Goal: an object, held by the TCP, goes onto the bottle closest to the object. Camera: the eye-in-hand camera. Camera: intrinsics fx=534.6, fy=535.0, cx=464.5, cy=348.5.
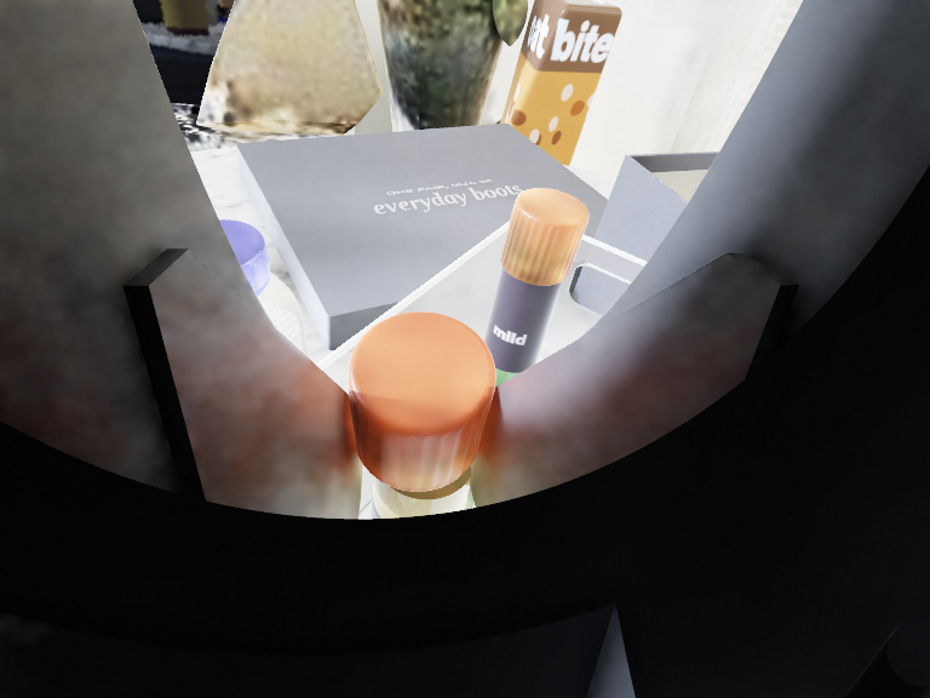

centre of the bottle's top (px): [425, 455]
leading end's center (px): [417, 431]
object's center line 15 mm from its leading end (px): [421, 388]
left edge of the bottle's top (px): [375, 449]
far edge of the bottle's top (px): [430, 416]
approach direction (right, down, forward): [-0.13, 0.72, 0.68]
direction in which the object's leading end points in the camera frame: [-0.11, 0.59, 0.80]
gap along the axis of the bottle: 10.8 mm
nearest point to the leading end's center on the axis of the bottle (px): [430, 421]
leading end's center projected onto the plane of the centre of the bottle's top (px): [414, 464]
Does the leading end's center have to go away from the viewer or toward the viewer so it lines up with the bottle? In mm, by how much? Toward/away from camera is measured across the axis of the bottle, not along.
2.6 mm away
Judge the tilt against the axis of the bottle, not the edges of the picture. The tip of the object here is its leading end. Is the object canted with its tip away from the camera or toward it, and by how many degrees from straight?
Tip away from the camera, 10°
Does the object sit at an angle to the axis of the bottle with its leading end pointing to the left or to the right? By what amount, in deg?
0°
